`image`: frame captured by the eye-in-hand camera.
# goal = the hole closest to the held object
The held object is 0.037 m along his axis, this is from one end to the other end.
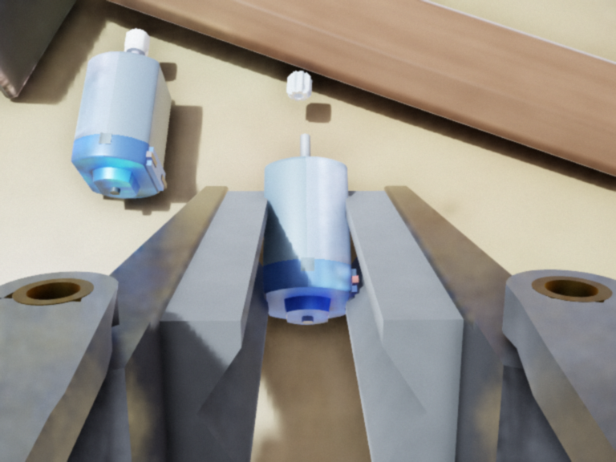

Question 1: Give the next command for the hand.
Swing the held object's tail end 4° to the left and 2° away from the viewer, pivoting on its leading end. Shift the held object 1.8 mm to the left and 8.7 mm away from the viewer. Then guide it straight in.

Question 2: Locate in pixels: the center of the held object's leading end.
x=305, y=135

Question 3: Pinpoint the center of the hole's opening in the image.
x=298, y=96

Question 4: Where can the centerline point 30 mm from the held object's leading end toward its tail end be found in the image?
x=307, y=284

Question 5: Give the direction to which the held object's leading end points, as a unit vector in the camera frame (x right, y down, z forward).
[-0.01, -0.92, 0.40]

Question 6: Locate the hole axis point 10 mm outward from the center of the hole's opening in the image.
x=295, y=138

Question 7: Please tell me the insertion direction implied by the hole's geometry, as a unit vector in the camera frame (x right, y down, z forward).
[0.05, -0.93, 0.37]

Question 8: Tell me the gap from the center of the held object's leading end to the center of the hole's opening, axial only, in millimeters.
14.2 mm

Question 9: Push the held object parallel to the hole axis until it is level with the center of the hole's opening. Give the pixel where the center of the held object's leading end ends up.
x=308, y=72
